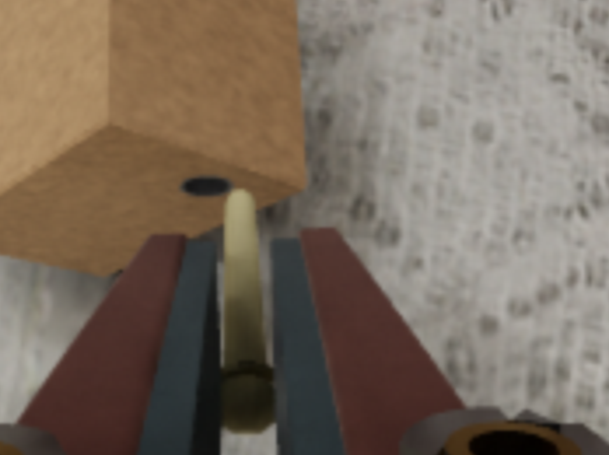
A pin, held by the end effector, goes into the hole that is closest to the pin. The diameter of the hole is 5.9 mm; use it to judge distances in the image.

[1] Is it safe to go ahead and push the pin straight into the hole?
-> No. Swing the pin's tail end 8° away from the camera, pivoting on its leading end. Shift the pin 4.1 mm left and 6.1 mm away from the camera. Then push it straight in.
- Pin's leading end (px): (240, 194)
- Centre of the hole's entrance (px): (206, 186)
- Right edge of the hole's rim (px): (230, 186)
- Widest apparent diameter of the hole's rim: 46 px
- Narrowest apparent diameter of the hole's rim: 18 px
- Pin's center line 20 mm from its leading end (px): (244, 347)
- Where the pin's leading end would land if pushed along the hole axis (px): (239, 166)
